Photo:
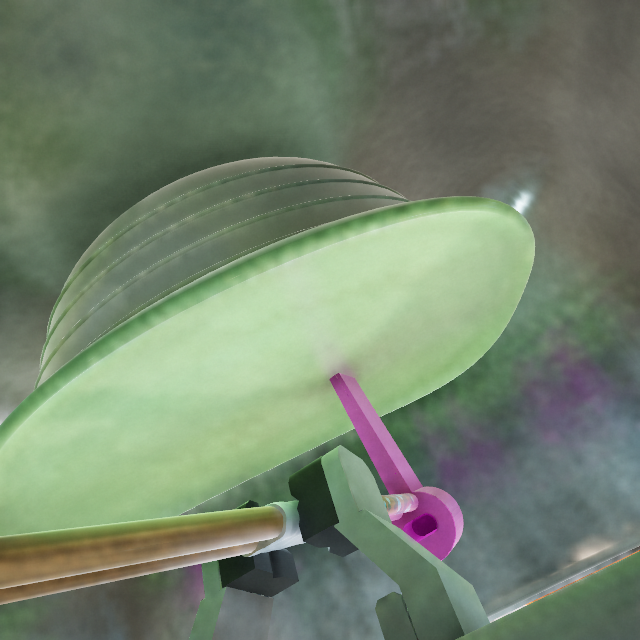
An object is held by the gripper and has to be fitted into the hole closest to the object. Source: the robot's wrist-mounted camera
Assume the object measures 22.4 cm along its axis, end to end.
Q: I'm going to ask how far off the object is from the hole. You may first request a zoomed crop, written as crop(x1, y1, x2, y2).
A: crop(350, 430, 490, 570)
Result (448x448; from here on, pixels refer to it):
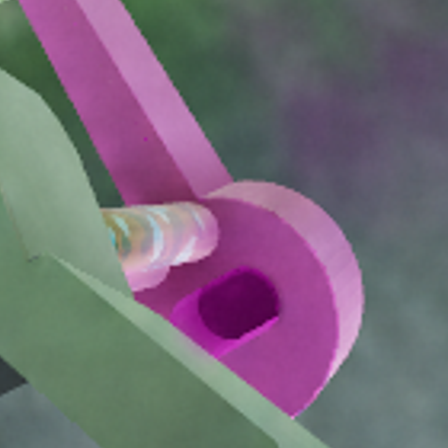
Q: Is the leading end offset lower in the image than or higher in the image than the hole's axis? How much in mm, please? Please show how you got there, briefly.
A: Leading end at (171, 244), hole at (224, 314)
Gap along the axis ≈ 1.3 mm
Pushed straight in, it lands at (173, 243)
Its miss has a component of 68.1 px toward the top of the picture
Scale that way ≈ 8.3 px/mm
Offset = 68.1 / 8.3 = 8.2 mm
=> higher, 8.2 mm
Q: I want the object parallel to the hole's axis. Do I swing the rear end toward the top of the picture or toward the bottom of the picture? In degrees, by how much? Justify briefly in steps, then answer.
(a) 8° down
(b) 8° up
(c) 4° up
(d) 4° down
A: Leading end at (171, 244)
10 mm back along its center line: (149, 248)
If it were straight, that would be at (152, 254)
The difference has a component of 6.1 px toward the top of the picture
At about 8.59 px/mm, that's 6.1 / 8.59 = 0.7 mm
Its rear end leans asin(0.7 / 10) = 4° that way, so its leading end points toward the bottom of the picture
=> d
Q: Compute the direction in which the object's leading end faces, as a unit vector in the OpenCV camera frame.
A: [0.40, 0.27, 0.87]
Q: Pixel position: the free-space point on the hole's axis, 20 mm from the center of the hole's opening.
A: (189, 341)
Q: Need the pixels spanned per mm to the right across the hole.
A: 7.9
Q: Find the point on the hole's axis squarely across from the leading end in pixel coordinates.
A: (222, 315)
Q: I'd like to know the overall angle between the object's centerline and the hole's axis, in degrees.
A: 4°
